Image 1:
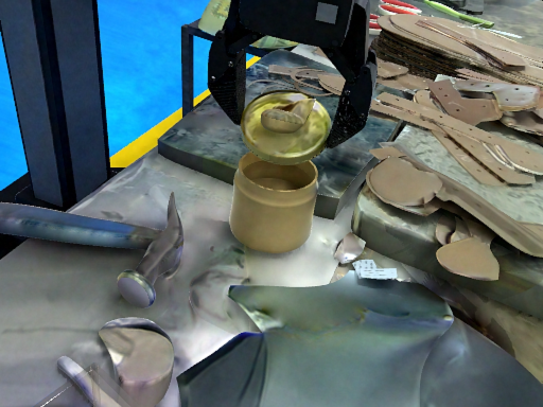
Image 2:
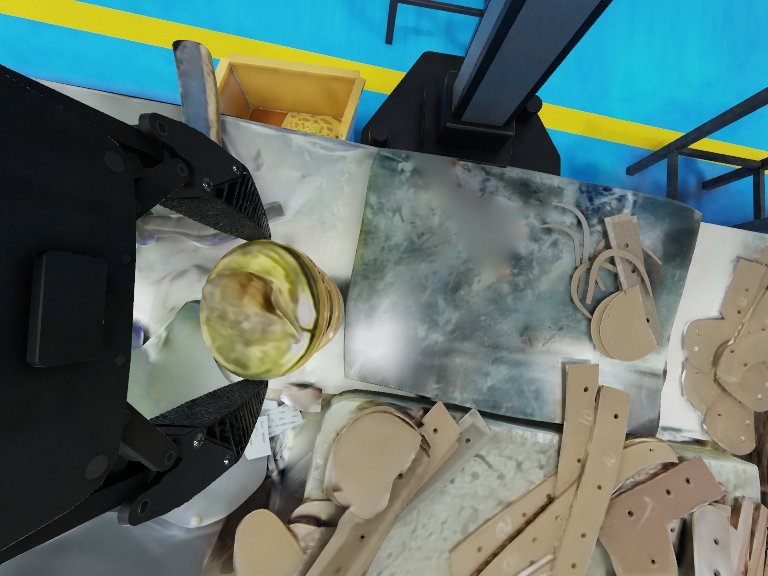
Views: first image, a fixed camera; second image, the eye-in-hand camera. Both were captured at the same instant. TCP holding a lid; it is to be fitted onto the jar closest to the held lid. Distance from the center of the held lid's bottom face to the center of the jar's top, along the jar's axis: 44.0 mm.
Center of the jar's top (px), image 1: [278, 168]
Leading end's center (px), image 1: [285, 129]
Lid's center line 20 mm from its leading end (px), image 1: [286, 114]
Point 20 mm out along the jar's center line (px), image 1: [281, 150]
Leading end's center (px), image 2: [267, 308]
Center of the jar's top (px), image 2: [284, 308]
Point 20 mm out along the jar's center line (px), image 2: [277, 308]
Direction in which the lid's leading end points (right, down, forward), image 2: [0.25, 0.07, 0.96]
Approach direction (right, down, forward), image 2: [-0.10, 0.08, 0.99]
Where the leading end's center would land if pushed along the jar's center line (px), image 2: [284, 309]
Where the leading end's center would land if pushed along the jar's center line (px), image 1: [279, 168]
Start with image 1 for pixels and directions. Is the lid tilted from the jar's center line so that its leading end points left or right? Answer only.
Right
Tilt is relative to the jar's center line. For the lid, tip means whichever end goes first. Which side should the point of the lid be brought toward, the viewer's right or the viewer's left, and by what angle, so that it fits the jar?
The viewer's left, 3°
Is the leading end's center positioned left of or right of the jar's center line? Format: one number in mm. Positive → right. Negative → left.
1
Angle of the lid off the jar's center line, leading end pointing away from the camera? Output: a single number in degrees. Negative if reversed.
20
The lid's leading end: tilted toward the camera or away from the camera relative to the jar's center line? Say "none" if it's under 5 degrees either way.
Away
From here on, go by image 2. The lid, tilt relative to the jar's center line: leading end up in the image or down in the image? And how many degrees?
1 degree up
